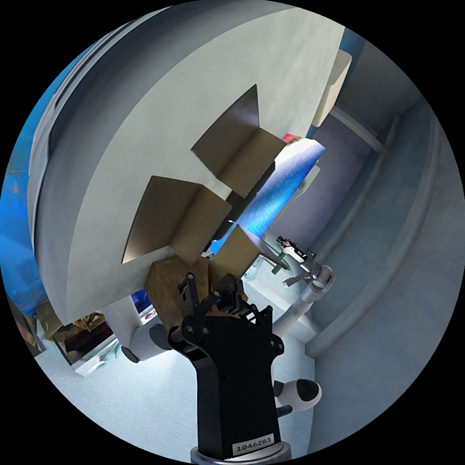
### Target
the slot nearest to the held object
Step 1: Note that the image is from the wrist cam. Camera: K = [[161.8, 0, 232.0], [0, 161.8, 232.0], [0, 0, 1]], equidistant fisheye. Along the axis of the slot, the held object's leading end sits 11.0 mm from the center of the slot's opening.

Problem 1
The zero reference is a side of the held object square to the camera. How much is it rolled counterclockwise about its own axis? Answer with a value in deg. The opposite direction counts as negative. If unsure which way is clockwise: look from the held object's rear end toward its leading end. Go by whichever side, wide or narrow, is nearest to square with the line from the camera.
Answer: 26
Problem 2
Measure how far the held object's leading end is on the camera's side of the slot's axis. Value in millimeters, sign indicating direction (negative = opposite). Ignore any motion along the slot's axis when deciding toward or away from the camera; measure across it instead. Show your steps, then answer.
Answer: Leading end at (211, 282), slot at (209, 285)
Gap along the axis ≈ 11.0 mm
Pushed straight in, it lands at (207, 287)
Its miss has a component of 3.4 px toward the camera
Scale that way ≈ 0.52 px/mm
Offset = 3.4 / 0.52 = 6.5 mm
So: 6.5
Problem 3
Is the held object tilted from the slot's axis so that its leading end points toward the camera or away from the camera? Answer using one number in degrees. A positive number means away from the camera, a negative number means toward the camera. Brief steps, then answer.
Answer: If it were straight, the held object would be seen about 51° from end-on
It's seen about 62° from end-on
Its rear end leans 62 - 51 = 11° away from the camera, so its leading end points toward the camera
So: -11
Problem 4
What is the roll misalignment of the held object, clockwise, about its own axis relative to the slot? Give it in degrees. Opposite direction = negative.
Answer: 1
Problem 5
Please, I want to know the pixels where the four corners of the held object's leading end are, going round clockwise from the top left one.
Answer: (208, 264), (209, 265), (217, 306), (214, 305)
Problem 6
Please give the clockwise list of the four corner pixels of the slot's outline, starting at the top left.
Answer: (207, 263), (210, 265), (212, 312), (209, 311)
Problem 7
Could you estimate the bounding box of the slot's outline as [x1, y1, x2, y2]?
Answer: [207, 263, 212, 312]
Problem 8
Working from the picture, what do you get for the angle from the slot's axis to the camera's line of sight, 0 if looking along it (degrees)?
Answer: 50
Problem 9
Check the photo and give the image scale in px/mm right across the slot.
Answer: 0.8
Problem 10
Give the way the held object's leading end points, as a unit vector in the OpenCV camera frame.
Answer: [-0.57, 0.80, 0.17]
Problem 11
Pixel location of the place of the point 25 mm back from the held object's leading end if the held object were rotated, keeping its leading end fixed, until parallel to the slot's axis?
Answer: (222, 268)
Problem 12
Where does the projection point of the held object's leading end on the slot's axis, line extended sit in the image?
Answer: (214, 279)
